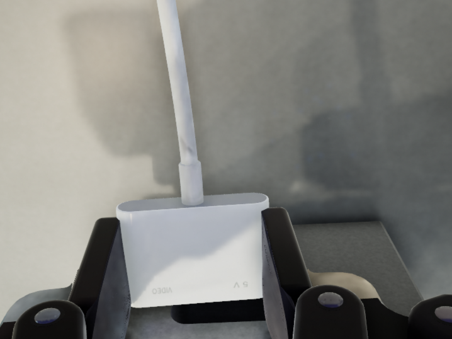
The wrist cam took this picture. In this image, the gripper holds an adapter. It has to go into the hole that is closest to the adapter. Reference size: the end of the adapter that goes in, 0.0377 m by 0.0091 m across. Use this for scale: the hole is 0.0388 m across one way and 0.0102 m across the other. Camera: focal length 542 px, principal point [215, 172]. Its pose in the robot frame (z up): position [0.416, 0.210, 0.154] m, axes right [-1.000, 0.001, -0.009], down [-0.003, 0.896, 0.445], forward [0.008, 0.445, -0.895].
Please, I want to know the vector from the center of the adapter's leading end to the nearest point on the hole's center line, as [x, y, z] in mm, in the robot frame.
[-11.8, -0.5, -0.4]
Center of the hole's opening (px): [243, 308]
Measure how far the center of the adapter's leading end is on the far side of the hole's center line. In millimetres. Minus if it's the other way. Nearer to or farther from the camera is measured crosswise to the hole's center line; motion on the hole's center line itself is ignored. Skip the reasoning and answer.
0
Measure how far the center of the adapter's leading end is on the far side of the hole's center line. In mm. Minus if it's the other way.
0
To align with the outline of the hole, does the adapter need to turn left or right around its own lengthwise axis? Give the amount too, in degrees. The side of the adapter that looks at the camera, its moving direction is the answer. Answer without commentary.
Left, 4 degrees
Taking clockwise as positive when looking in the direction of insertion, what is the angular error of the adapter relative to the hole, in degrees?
-4°
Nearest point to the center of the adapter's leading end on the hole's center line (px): [243, 293]
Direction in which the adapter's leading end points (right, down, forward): [0.04, 0.96, 0.29]
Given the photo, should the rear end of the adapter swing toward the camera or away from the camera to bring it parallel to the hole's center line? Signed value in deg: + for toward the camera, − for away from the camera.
10
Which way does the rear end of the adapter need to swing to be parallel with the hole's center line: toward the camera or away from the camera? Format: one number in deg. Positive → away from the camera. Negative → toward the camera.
-10
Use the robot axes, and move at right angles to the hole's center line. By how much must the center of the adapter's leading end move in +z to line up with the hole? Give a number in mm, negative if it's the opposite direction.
0
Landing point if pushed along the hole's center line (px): [199, 310]
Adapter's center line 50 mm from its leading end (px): [187, 105]
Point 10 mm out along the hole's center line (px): [242, 277]
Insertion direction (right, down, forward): [0.04, 0.89, 0.44]
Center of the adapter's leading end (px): [198, 295]
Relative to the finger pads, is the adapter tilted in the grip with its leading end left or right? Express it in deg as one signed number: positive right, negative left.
-1
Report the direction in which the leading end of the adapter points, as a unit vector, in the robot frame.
[-0.04, 0.98, 0.17]
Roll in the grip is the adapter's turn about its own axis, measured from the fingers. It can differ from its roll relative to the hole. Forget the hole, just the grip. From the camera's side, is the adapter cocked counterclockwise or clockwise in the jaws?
counterclockwise
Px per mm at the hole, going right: 3.8
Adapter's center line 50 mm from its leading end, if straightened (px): [185, 114]
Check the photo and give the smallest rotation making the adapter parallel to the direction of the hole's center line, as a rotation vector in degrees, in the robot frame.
[-10, 0, 0]
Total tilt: 10 degrees
